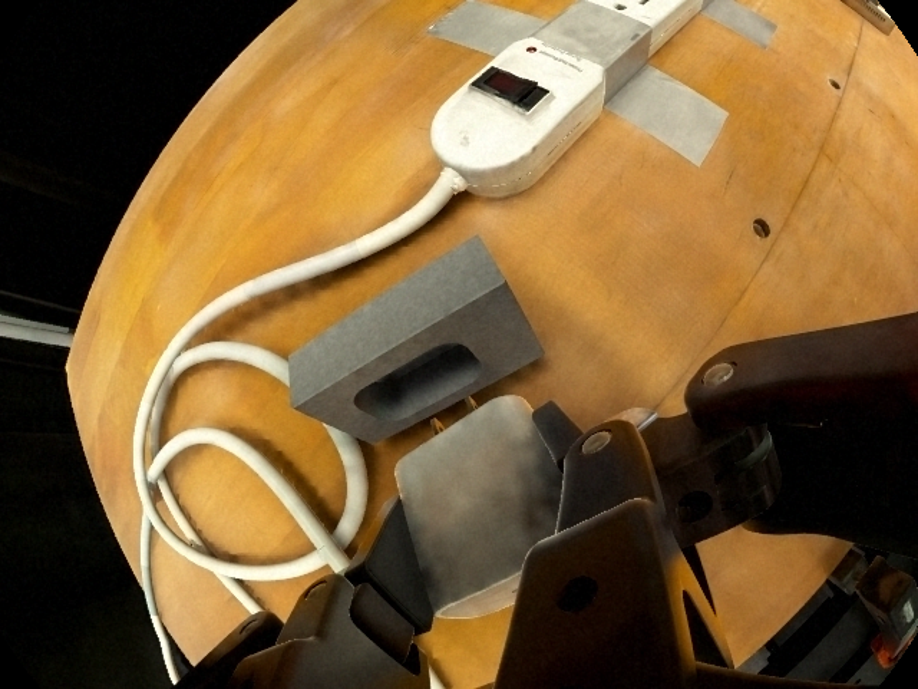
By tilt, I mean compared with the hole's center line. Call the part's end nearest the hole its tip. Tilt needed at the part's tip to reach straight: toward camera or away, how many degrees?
Toward, 14°
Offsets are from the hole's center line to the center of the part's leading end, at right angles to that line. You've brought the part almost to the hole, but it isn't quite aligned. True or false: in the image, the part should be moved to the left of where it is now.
True
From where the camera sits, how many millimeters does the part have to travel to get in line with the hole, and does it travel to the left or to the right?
7.9 mm, to the left
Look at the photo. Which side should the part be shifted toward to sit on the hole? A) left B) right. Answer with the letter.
A
